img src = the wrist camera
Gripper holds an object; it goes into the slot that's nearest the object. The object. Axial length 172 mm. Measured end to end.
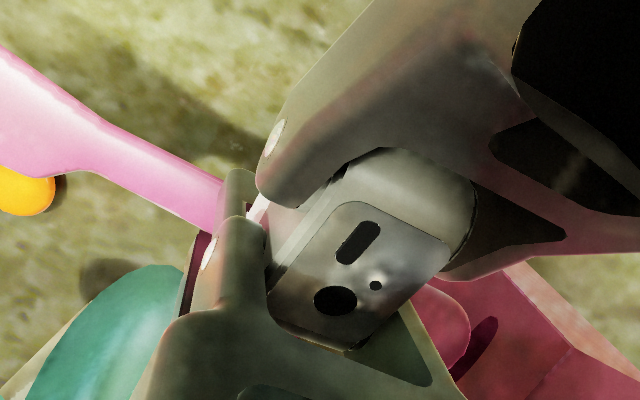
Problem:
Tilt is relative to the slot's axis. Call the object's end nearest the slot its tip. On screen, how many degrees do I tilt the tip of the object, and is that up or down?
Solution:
4°, up
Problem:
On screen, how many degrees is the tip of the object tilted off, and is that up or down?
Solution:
4°, down
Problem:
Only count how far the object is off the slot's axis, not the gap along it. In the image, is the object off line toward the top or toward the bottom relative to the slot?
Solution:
Toward the bottom
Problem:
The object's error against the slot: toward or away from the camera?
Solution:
Toward
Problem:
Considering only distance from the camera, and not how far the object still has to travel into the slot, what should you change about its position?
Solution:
Move it farther from the camera
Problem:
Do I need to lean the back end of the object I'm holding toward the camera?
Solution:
Yes.
